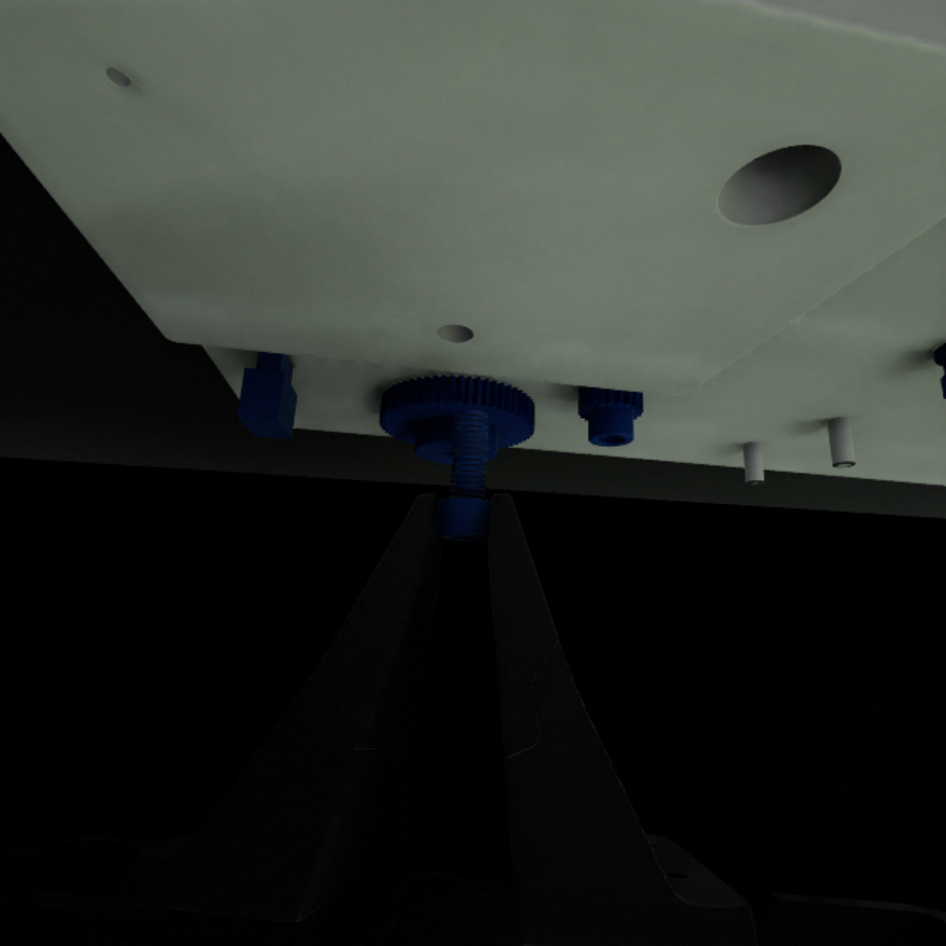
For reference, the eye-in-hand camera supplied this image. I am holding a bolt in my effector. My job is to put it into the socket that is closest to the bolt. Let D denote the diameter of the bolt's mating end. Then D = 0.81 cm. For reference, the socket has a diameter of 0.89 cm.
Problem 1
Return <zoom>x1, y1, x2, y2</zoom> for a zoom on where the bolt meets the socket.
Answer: <zoom>360, 270, 680, 590</zoom>
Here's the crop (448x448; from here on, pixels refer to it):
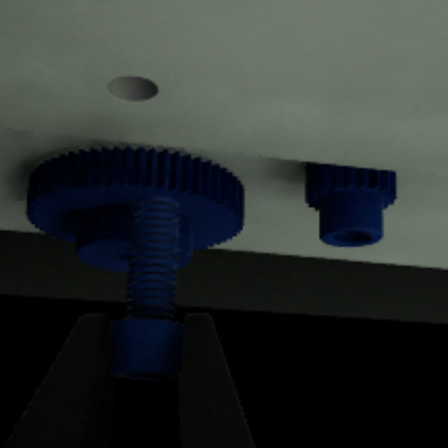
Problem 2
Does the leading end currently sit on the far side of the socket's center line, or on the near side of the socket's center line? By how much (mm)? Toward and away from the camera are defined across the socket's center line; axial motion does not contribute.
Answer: Near side, 4.4 mm
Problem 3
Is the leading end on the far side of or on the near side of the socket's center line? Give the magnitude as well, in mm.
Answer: Near side, 4.4 mm
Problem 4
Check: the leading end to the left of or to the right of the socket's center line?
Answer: Right
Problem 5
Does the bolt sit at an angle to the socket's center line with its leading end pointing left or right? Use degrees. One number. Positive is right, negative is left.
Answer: 0.7
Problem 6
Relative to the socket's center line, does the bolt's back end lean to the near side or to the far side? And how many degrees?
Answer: Far side, 1.0 deg
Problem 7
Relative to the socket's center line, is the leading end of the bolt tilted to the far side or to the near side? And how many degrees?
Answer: Near side, 1.0 deg
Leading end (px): [156, 204]
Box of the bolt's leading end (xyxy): [131, 195, 181, 212]
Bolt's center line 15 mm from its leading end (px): [151, 292]
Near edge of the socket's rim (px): [132, 76]
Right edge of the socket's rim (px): [157, 91]
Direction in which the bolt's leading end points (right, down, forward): [0.05, -0.97, 0.23]
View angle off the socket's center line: 61.7 deg
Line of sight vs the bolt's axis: 71.0 deg
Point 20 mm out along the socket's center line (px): [126, 195]
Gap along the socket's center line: 22.9 mm
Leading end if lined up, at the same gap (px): [125, 211]
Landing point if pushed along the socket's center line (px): [162, 78]
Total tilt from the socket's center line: 1.3 deg
